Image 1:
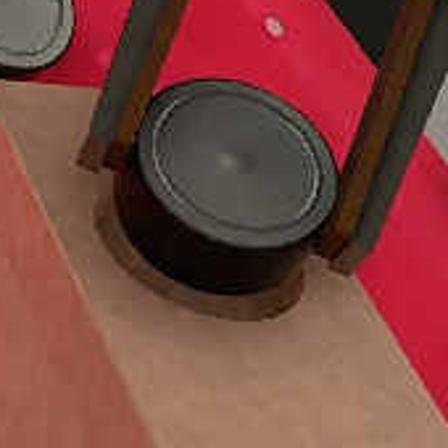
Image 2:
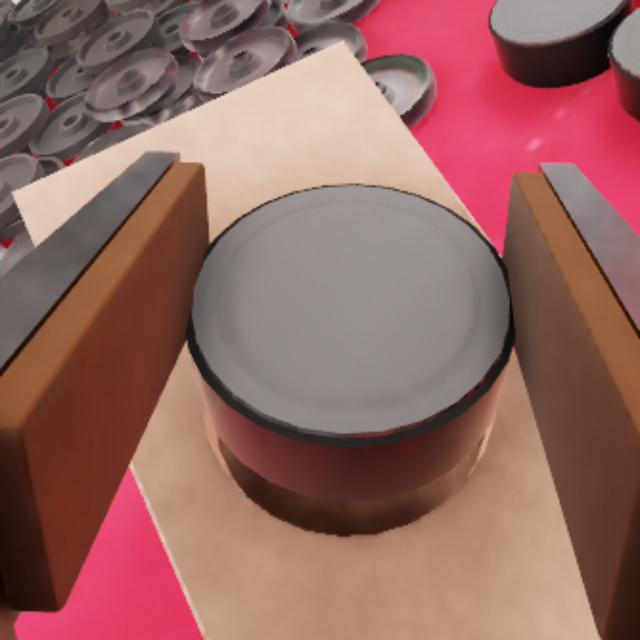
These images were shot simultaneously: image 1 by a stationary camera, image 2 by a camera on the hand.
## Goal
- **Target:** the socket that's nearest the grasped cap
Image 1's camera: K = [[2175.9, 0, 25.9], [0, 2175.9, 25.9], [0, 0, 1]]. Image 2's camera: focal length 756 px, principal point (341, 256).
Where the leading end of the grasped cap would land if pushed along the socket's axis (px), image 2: (351, 382)
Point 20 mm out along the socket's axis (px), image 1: (244, 149)
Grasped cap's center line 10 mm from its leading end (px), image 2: (350, 315)
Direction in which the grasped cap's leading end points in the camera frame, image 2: [0.01, 0.67, 0.74]
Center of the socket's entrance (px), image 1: (199, 243)
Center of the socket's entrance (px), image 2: (348, 379)
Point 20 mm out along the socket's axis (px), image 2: (343, 324)
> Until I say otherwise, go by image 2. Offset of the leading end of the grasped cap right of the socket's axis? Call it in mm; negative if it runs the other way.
0
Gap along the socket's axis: 6 mm
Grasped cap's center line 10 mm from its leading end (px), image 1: (230, 175)
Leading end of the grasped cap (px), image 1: (211, 212)
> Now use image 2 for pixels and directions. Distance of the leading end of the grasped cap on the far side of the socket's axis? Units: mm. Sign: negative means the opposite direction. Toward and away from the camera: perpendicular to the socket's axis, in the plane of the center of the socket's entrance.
0
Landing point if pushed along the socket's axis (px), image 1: (197, 241)
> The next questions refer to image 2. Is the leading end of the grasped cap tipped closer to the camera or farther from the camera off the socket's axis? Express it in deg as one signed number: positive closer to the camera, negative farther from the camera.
16.5
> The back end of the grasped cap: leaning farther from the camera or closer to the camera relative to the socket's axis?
Farther
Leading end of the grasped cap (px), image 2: (350, 367)
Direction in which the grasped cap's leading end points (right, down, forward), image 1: [-0.24, 0.65, 0.72]
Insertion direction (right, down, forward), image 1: [-0.32, 0.81, 0.50]
